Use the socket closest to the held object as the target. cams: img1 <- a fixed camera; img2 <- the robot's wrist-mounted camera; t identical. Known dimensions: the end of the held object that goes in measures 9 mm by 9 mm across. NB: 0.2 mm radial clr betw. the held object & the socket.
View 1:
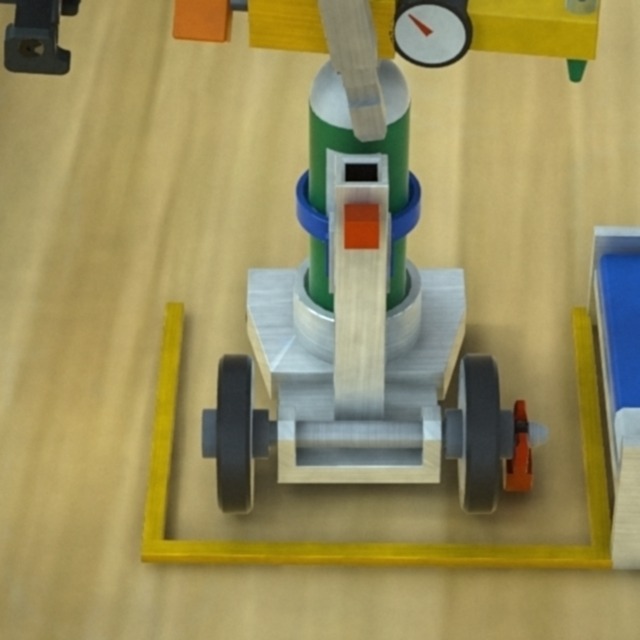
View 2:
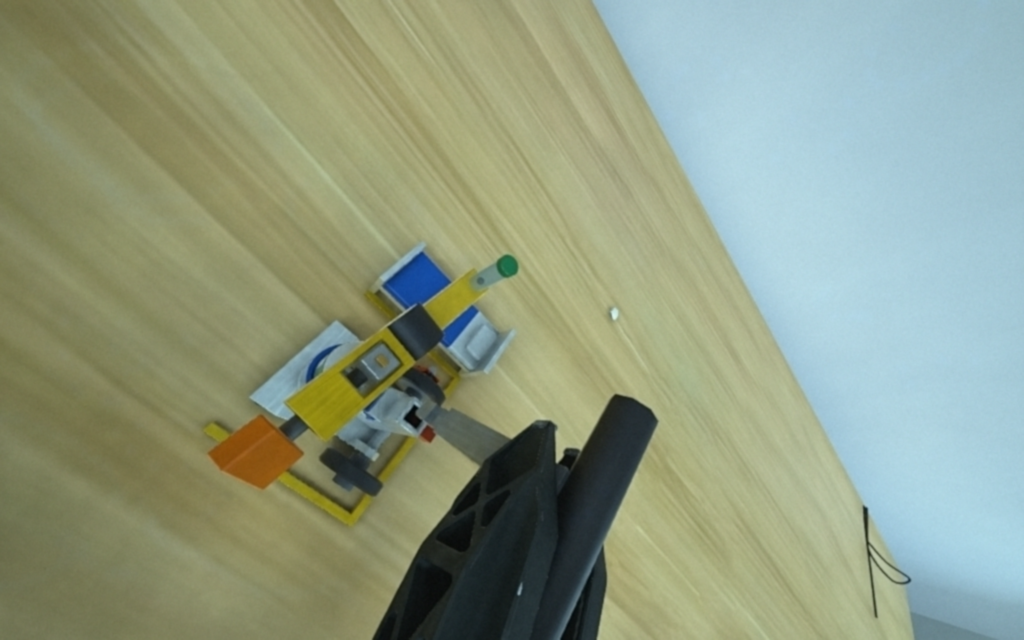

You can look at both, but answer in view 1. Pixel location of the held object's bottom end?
(372, 133)
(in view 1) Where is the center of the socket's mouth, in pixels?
(361, 169)
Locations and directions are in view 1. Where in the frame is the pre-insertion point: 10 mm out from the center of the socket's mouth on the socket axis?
(361, 141)
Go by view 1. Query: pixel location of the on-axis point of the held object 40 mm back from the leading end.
(349, 28)
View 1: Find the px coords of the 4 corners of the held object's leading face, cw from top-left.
(359, 125), (384, 122), (385, 140), (359, 144)
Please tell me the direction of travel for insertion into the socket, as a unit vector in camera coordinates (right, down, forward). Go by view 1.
[0.00, 0.76, 0.65]
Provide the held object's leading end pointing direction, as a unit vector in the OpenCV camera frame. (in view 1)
[0.17, 0.64, 0.75]
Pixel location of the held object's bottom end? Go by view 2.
(424, 409)
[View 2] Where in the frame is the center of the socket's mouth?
(416, 416)
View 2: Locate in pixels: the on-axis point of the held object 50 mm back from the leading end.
(474, 441)
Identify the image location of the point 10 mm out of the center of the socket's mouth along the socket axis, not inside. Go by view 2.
(423, 417)
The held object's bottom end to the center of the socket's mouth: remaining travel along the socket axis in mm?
11.3 mm
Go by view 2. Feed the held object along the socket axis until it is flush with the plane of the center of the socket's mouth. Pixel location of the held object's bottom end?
(416, 409)
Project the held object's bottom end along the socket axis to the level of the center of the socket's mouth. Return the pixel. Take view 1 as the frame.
(371, 165)
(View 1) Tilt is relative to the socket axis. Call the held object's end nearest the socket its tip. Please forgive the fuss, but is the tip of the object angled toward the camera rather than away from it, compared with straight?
No
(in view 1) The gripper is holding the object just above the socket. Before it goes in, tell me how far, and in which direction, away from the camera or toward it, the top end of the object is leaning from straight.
9 degrees, toward the camera
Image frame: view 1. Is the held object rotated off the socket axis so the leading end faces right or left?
right
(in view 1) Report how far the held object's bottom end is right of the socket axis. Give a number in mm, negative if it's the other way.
2.9
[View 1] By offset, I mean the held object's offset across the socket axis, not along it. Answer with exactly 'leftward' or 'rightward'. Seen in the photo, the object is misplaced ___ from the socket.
rightward
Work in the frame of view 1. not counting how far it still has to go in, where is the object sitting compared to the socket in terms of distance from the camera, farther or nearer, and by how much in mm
farther, 2.1 mm
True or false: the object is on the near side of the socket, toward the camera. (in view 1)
False
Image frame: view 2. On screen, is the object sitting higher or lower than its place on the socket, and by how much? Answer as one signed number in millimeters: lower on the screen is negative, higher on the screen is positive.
+3.6 mm
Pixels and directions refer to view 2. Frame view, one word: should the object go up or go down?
down
